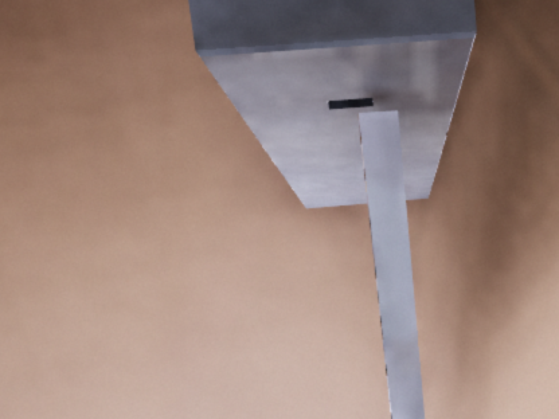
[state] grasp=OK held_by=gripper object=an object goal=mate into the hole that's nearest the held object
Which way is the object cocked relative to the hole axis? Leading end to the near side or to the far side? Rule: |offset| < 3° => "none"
near side
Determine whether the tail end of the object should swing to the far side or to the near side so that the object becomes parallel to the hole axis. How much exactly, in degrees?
12° to the near side
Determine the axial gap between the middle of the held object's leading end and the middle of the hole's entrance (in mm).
3.4
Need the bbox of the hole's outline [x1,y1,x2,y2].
[326, 97, 373, 109]
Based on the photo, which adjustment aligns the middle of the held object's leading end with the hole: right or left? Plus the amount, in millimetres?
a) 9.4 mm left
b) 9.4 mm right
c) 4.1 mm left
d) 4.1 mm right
c
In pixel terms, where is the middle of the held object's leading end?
(377, 112)
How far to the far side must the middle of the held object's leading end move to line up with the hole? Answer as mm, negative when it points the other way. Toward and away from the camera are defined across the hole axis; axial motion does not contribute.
4.3
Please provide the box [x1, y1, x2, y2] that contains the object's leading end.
[357, 110, 397, 115]
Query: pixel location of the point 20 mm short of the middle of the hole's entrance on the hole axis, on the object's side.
(364, 231)
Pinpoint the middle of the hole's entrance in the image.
(350, 103)
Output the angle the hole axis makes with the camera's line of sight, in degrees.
68
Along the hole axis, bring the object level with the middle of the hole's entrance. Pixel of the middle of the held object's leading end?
(375, 89)
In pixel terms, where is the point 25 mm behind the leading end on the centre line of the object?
(394, 278)
